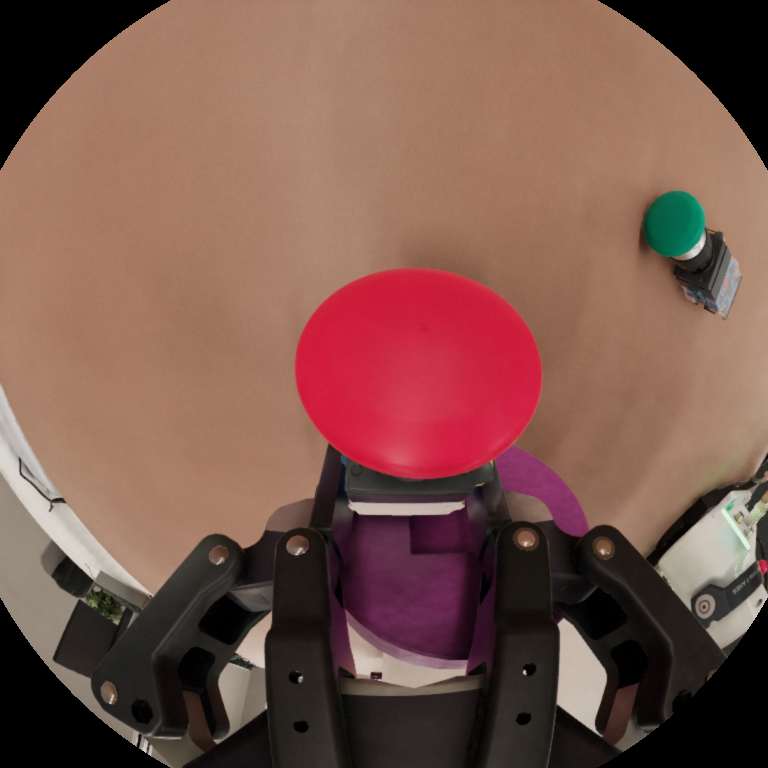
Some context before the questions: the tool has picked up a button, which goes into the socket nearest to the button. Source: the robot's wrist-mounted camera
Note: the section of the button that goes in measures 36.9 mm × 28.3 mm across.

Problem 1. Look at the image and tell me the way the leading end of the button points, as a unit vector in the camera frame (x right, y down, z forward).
[0.02, 0.54, 0.84]
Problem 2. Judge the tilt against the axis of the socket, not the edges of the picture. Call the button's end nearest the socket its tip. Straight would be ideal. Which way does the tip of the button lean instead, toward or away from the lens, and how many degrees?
Away from the lens, 28°
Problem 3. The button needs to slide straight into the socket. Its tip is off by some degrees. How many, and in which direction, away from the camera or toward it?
28 degrees, away from the camera.
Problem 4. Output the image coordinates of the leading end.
(403, 479)
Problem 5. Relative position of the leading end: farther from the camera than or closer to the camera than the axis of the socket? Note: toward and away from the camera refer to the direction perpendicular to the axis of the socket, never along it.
farther
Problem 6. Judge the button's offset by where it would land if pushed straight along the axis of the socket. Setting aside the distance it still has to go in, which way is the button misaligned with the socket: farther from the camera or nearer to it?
Farther
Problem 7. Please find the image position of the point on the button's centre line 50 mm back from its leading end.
(411, 421)
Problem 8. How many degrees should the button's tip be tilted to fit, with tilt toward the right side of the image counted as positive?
5°
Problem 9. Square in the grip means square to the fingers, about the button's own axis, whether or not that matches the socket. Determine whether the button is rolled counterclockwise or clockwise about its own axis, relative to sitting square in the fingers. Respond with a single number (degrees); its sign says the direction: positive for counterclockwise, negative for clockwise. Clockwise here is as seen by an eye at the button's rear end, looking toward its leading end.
-1
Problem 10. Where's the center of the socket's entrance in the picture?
(462, 516)
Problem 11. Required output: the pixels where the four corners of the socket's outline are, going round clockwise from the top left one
(407, 486), (501, 484), (522, 546), (410, 554)
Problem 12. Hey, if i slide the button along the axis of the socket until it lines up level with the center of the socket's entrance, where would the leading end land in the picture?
(402, 490)
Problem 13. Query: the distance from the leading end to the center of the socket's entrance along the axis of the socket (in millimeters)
7 mm
